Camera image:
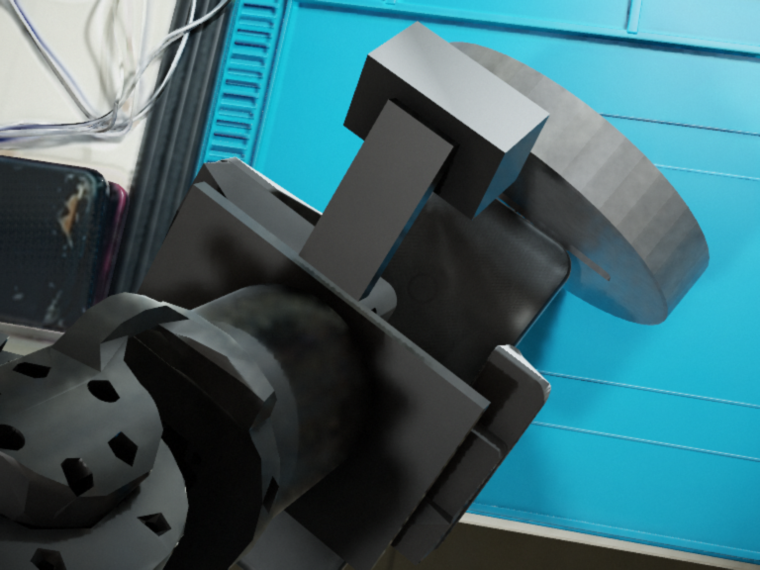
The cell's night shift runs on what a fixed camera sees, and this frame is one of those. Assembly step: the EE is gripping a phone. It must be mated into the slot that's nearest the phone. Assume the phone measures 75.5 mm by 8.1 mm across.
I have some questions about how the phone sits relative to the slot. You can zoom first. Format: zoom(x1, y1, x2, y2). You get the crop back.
zoom(340, 10, 760, 430)
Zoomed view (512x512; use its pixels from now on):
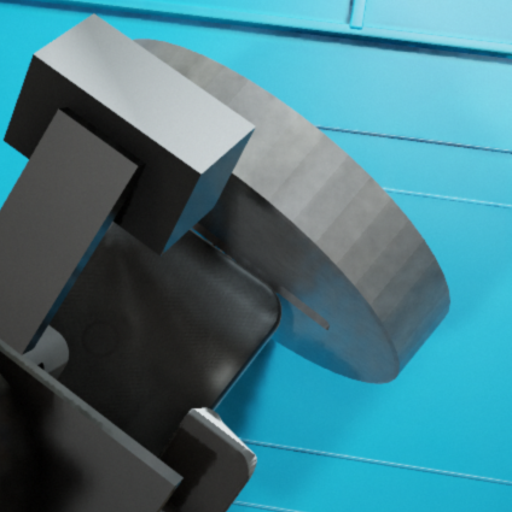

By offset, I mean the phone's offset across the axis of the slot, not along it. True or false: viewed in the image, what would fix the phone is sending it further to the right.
True

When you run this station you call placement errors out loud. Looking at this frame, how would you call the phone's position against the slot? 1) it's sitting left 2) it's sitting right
1

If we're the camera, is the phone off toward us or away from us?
away from us

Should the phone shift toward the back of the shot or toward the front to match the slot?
Toward the front

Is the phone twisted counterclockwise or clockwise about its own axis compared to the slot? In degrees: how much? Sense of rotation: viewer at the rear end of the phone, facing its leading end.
clockwise, 0.4 deg

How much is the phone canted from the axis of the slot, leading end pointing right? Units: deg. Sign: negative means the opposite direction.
-2.0

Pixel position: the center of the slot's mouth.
[224, 247]

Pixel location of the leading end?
[190, 230]

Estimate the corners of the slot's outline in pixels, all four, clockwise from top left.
[123, 166], [330, 323], [327, 331], [124, 176]

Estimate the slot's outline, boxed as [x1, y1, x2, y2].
[123, 166, 330, 331]

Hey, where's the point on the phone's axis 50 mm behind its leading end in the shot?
[86, 362]

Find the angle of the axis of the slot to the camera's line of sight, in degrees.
75.7 deg

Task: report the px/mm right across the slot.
3.4

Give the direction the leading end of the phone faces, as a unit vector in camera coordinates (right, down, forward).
[0.62, -0.78, 0.11]

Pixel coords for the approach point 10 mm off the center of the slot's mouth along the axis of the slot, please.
[202, 273]

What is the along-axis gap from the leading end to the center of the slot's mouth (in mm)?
2 mm

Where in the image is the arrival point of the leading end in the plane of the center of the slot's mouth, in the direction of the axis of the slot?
[194, 226]
